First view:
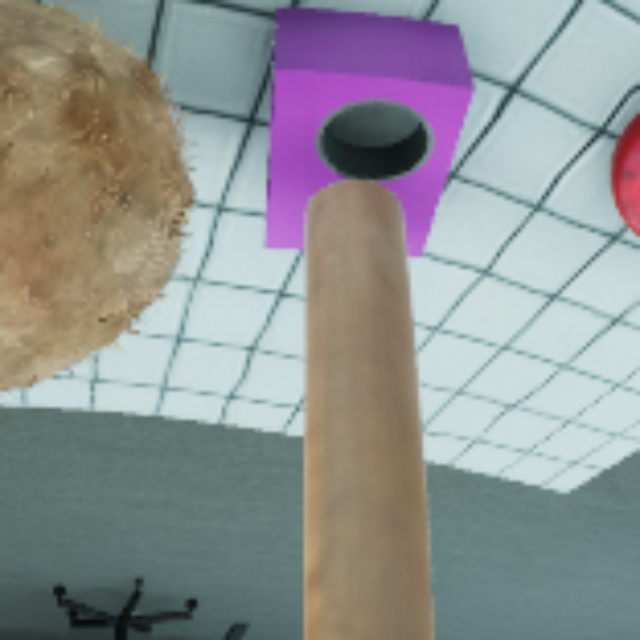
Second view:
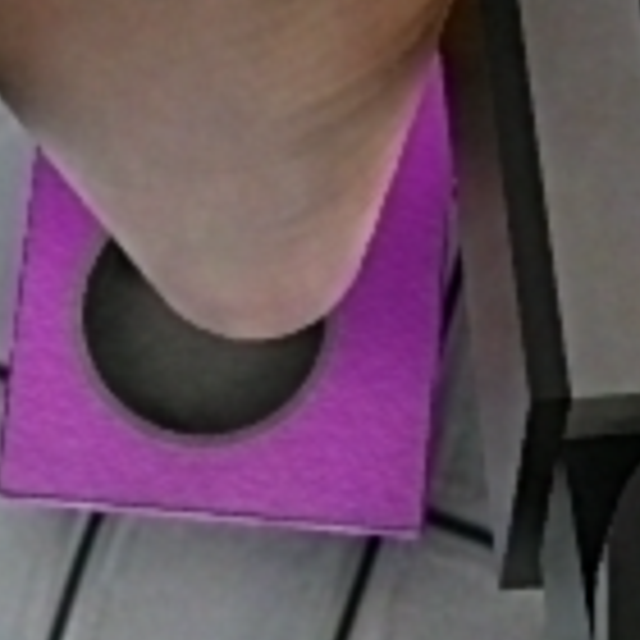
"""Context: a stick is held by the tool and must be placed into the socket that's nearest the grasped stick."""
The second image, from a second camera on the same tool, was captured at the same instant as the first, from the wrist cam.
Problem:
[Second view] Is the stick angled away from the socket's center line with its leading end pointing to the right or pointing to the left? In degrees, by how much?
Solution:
0 degrees
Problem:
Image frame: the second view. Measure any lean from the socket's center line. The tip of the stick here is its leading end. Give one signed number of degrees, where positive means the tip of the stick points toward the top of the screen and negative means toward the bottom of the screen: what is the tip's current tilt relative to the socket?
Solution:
3
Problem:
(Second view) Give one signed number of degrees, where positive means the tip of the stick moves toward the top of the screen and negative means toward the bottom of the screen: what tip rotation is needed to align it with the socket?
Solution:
-3
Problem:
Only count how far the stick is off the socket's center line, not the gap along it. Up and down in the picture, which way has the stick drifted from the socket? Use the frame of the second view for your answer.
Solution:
Up
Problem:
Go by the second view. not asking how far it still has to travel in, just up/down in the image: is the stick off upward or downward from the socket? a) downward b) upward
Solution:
b
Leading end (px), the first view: (354, 212)
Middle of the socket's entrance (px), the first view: (374, 142)
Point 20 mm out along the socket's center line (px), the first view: (378, 185)
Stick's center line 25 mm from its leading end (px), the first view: (357, 271)
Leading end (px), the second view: (253, 224)
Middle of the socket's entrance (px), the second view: (204, 311)
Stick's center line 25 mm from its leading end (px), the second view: (249, 204)
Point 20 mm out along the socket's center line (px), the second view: (198, 294)
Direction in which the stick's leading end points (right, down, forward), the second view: [-0.03, 0.18, 0.98]
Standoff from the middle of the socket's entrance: 23.6 mm
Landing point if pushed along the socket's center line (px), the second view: (256, 250)
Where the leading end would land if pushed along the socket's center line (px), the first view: (351, 161)
